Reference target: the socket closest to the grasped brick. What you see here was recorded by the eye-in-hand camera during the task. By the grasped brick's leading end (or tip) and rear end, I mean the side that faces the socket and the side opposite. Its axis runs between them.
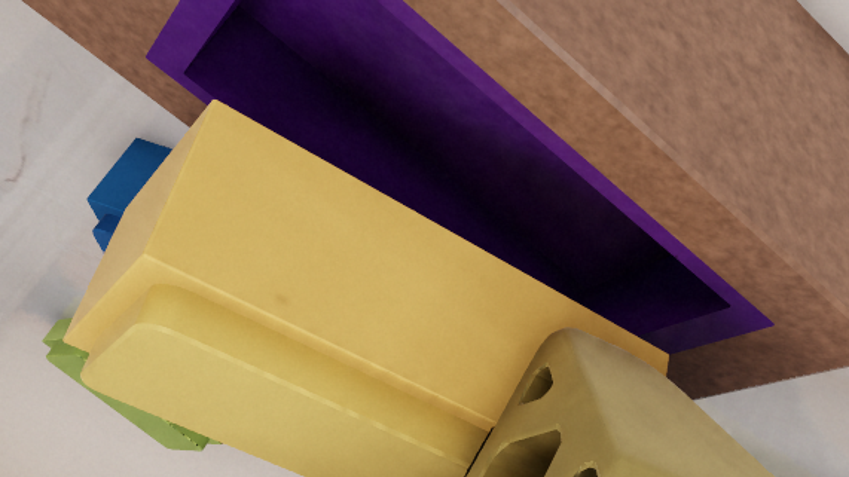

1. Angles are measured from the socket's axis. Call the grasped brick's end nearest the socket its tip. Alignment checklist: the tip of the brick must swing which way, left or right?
right
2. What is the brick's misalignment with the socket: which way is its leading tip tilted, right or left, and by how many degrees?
Left, 11 degrees
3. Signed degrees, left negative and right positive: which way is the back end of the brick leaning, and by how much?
+11°
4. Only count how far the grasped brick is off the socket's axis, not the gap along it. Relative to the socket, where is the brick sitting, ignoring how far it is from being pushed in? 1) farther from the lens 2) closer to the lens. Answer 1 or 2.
1
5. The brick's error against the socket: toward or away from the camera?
Away
